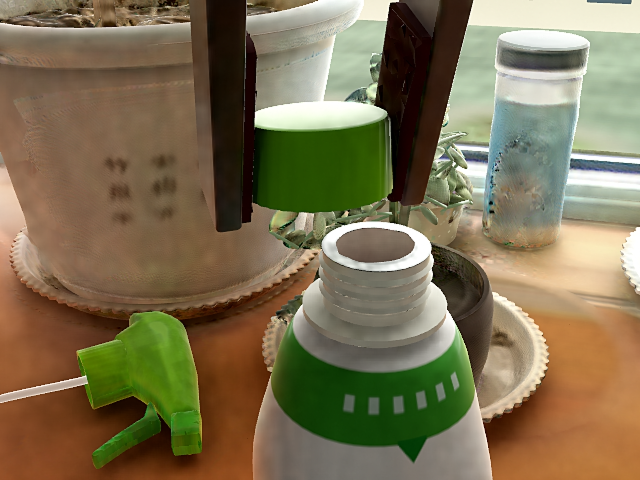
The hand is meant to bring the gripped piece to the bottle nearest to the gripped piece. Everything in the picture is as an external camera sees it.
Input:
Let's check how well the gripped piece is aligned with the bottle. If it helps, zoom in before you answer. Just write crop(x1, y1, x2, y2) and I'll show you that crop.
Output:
crop(140, 20, 520, 400)
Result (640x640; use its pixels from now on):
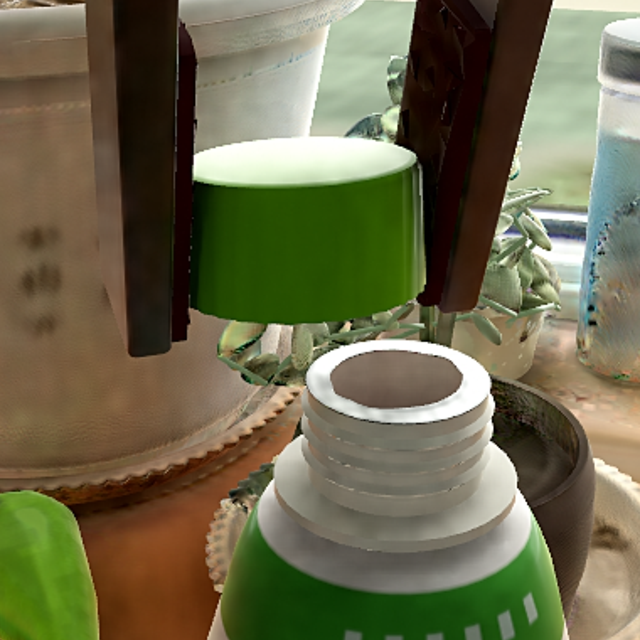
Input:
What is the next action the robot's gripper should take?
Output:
Swing the gripped piece's back end 2 deg right and 6 deg closer to the camera, pivoting on its bottom. Shift the gripped piece 12.8 mm right and 4.9 mm farther from the camera. Then push it straight on.
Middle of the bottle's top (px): (397, 378)
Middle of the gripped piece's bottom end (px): (302, 285)
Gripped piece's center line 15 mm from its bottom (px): (297, 169)
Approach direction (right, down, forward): [0.00, 0.89, 0.45]
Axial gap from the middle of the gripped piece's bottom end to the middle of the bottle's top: 15.7 mm
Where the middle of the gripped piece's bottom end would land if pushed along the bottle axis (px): (302, 394)
